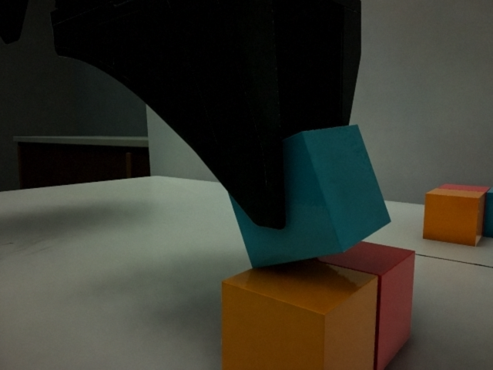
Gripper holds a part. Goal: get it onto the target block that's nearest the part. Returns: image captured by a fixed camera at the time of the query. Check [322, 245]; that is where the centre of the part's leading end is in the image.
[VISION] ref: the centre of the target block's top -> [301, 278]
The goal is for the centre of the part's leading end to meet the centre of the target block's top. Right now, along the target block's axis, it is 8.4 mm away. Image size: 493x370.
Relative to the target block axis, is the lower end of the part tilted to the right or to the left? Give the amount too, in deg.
Right, 20°
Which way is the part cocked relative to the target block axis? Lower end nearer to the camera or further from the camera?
Nearer
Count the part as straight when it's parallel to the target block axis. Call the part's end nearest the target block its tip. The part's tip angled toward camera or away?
toward
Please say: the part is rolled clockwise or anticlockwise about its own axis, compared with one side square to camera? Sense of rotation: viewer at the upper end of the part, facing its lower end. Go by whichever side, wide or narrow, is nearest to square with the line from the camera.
Clockwise
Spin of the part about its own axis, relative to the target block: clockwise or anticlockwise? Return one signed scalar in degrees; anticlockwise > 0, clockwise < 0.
-2
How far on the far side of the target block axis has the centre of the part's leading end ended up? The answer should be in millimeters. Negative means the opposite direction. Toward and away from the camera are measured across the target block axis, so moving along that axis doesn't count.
13.6
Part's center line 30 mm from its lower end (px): [297, 170]
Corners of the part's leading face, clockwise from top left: [252, 268], [308, 239], [391, 221], [343, 252]
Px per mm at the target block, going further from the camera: 1.0
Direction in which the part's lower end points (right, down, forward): [0.31, 0.95, -0.05]
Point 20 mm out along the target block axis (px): [302, 222]
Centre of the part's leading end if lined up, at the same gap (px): [301, 254]
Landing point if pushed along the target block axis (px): [322, 266]
